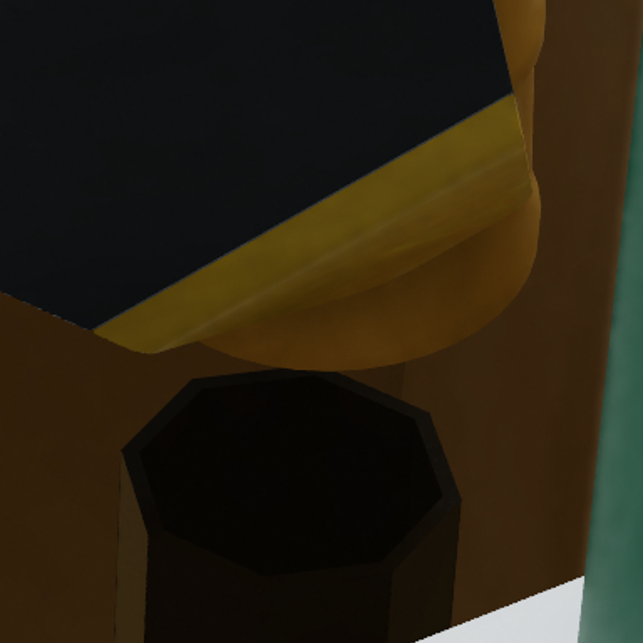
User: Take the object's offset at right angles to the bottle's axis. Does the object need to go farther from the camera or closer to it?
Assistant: Closer to the camera, by 7 mm.

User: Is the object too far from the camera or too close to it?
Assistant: Too far from the camera, by 7 mm.

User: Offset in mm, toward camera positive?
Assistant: -7 mm

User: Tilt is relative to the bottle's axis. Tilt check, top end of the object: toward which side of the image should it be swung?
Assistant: Right

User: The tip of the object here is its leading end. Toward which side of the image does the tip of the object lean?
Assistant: Right

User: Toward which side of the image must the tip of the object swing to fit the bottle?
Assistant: Left

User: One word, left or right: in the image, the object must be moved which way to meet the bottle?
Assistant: left

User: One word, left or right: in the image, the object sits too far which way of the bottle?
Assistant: right

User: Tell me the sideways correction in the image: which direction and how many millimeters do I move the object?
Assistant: Left, 2 mm
